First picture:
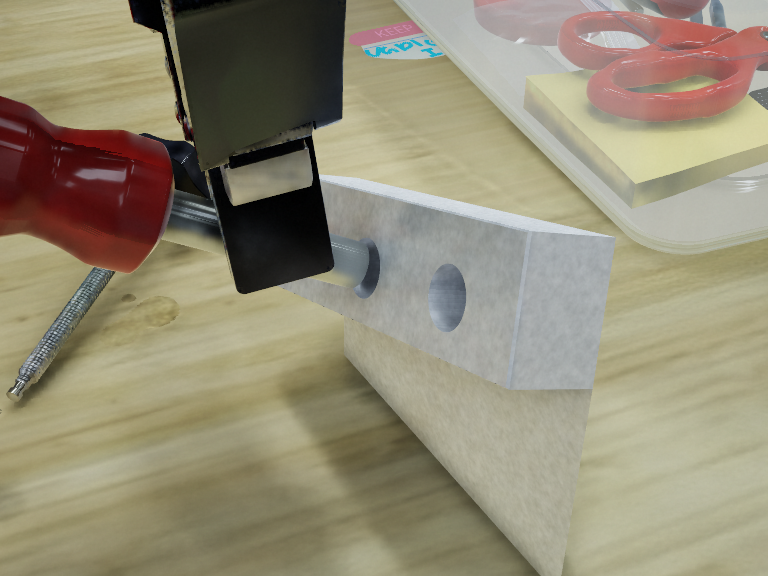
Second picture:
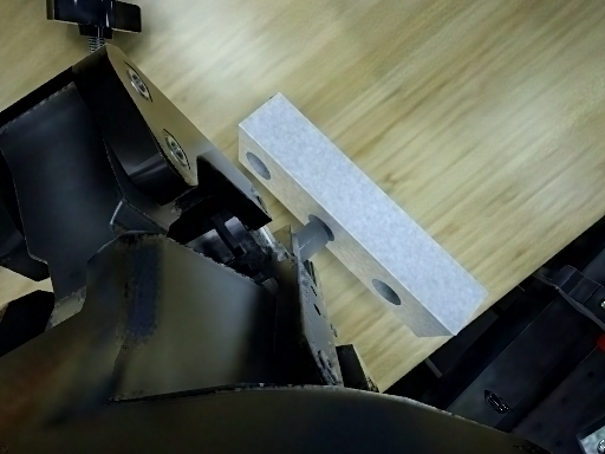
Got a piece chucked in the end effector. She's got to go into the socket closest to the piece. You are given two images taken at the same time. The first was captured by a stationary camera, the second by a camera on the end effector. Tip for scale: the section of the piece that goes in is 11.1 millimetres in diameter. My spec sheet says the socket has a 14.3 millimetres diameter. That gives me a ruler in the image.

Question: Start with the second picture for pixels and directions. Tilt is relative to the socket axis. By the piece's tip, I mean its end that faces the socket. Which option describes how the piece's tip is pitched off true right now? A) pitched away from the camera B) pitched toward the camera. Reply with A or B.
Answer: A
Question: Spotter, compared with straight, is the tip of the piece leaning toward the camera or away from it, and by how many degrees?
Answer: Away from the camera, 10°
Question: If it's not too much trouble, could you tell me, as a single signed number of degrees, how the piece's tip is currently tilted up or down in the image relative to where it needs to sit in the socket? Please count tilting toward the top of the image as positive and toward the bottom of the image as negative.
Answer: -5°
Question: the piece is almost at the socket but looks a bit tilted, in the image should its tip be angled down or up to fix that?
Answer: its tip should be angled up.
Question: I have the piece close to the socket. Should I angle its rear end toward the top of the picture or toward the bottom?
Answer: Bottom
